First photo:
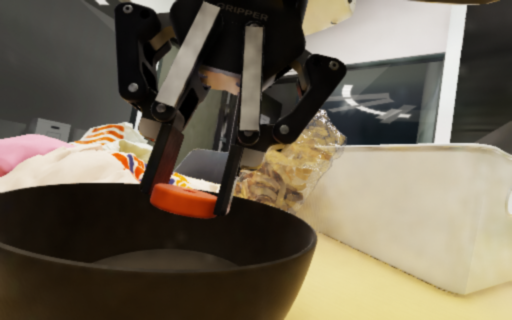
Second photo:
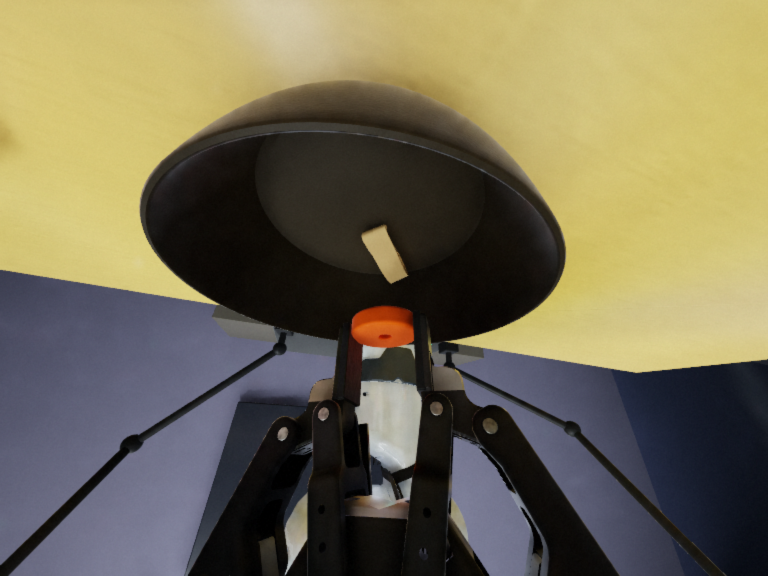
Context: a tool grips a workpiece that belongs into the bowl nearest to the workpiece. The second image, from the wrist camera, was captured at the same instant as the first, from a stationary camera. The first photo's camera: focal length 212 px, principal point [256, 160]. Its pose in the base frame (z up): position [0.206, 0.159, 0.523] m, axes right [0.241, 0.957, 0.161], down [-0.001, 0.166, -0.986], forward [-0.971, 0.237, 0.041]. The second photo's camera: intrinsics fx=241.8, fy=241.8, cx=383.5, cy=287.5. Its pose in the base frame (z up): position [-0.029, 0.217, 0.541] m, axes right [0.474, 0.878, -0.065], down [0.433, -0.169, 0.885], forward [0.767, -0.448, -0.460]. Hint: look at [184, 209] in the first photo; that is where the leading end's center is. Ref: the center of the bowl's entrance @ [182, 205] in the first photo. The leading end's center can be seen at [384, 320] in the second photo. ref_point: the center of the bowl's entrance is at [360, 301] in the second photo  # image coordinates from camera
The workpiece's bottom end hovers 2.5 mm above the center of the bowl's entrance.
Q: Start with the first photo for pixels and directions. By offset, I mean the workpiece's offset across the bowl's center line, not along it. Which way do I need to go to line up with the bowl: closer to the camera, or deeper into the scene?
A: Deeper into the scene.
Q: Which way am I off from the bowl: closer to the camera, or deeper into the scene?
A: Closer to the camera.
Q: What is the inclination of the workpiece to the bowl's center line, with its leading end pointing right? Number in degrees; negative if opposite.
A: -7
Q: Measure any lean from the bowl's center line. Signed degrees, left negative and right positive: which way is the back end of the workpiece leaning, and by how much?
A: +7°
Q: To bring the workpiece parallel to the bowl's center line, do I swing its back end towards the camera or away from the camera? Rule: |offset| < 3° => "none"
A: none
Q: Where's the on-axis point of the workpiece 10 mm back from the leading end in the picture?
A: [189, 191]
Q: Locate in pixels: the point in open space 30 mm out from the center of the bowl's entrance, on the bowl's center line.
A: [190, 159]
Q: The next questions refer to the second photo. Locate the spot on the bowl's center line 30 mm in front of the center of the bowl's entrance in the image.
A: [353, 363]
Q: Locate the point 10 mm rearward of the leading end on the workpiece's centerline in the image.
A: [385, 337]
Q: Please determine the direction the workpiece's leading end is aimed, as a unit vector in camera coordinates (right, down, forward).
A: [-0.01, -0.84, 0.54]
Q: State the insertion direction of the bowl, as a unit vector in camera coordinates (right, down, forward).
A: [0.06, -0.89, 0.46]
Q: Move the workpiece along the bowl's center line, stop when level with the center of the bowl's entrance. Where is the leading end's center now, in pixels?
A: [385, 315]
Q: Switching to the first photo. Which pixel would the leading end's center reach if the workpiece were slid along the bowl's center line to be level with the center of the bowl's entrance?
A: [183, 213]
